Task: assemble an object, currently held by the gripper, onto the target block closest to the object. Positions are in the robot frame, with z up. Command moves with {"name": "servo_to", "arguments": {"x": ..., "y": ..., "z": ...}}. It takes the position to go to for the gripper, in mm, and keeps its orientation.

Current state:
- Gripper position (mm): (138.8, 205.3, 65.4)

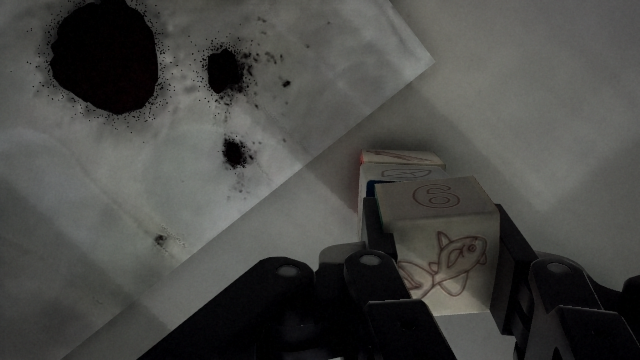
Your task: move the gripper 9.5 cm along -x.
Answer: {"name": "servo_to", "arguments": {"x": 43.8, "y": 205.3, "z": 65.4}}
